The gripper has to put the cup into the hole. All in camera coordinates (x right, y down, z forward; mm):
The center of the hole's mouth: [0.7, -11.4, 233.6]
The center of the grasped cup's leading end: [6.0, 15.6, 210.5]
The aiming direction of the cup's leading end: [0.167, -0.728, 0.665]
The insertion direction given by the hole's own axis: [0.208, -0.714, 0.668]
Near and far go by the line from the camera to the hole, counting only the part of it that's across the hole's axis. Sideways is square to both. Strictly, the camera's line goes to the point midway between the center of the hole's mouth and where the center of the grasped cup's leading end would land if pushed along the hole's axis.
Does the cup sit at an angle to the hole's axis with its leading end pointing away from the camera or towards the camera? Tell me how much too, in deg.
0°
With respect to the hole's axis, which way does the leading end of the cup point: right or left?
Left
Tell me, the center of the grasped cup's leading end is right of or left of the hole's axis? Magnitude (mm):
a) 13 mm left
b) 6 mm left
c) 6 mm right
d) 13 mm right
d
